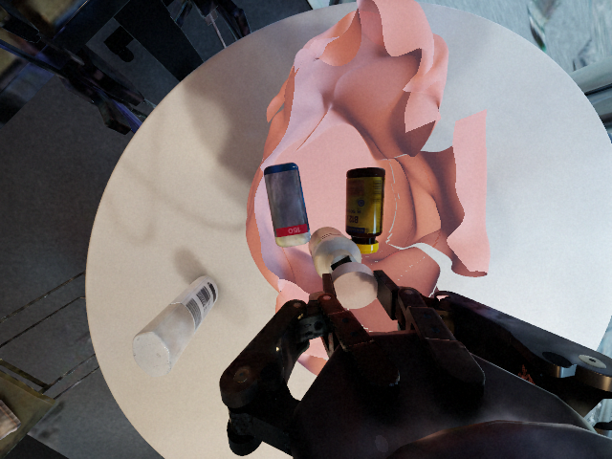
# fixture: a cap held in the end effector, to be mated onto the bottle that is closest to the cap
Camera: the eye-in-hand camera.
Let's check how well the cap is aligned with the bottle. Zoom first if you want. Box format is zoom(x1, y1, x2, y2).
zoom(300, 220, 400, 320)
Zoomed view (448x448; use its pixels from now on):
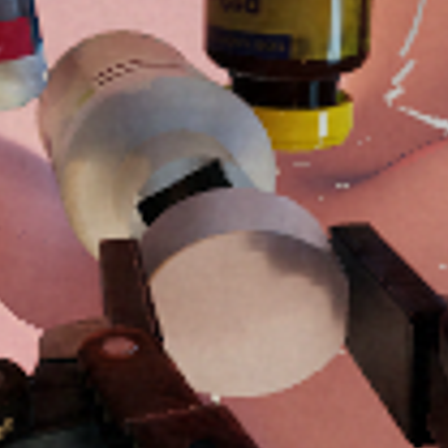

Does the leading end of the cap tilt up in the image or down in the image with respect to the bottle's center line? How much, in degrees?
Up, 12°

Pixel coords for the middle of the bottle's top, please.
[196, 219]

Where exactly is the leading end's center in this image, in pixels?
[230, 272]

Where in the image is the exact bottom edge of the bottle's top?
[194, 282]

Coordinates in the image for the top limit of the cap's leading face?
[239, 187]

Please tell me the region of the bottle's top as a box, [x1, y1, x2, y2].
[130, 155, 262, 281]

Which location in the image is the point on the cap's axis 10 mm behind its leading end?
[240, 307]

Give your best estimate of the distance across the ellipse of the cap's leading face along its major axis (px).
203 px

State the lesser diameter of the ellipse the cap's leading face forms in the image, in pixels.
159 px

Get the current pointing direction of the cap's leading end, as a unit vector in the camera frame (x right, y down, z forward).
[0.03, -0.39, 0.92]

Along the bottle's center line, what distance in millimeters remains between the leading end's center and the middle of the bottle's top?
26 mm

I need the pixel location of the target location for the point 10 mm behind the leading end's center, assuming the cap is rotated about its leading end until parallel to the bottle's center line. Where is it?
[247, 296]

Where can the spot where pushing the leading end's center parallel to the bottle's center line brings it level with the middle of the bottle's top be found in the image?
[192, 218]

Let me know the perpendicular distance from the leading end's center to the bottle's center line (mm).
1 mm
